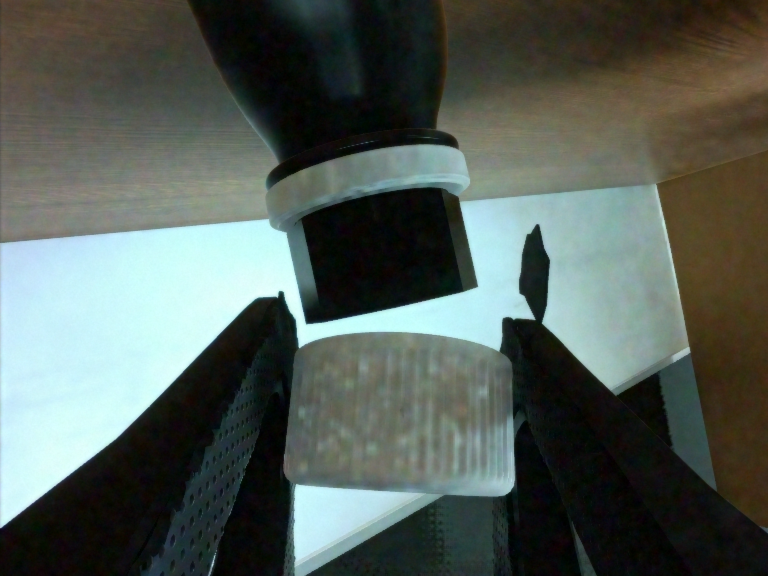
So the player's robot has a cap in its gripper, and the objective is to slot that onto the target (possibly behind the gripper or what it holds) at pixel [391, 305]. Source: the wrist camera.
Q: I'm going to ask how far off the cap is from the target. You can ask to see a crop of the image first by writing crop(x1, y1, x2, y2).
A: crop(250, 246, 580, 576)
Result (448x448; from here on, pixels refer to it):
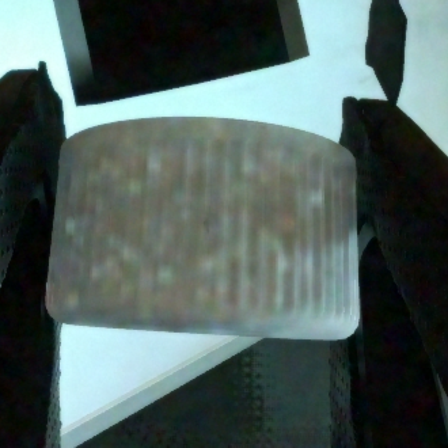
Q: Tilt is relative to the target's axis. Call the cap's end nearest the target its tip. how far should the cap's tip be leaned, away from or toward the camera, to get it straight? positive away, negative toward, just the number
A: -24°
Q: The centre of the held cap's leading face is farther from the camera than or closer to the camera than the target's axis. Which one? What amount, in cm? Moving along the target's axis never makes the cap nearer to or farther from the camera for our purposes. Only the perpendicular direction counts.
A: Hard to tell from this view: somewhere between 1.00 cm closer and 1.30 cm farther. I'd look again from closer, or from another side.
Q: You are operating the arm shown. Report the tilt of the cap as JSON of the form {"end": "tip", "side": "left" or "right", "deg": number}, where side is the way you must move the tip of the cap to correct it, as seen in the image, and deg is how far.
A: {"end": "tip", "side": "left", "deg": 14}
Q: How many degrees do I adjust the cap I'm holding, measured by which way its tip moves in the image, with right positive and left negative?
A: -14°
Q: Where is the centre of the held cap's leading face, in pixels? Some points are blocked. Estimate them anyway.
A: (206, 161)
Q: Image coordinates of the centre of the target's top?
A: (192, 81)
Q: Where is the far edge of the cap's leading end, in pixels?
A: (200, 192)
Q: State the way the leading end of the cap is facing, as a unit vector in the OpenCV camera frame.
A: [0.05, -0.92, 0.40]
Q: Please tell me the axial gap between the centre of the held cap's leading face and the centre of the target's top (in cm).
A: 0.86
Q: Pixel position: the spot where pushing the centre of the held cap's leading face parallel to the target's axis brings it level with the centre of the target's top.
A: (189, 81)
